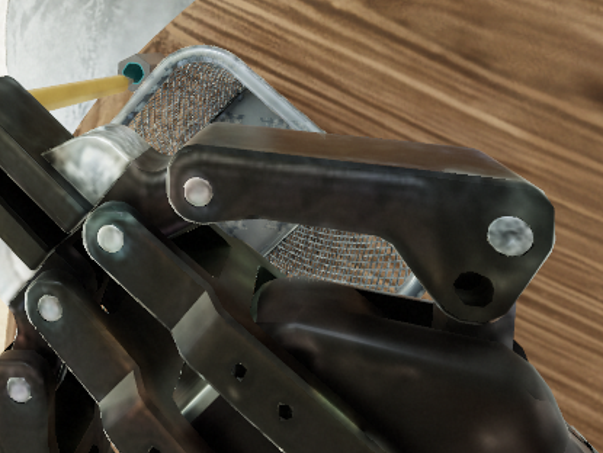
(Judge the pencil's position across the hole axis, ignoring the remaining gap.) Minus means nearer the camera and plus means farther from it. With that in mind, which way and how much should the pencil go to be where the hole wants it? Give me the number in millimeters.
+2.0 mm

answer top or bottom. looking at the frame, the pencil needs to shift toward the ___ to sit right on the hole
top

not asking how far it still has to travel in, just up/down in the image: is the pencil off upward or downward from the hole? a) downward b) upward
a
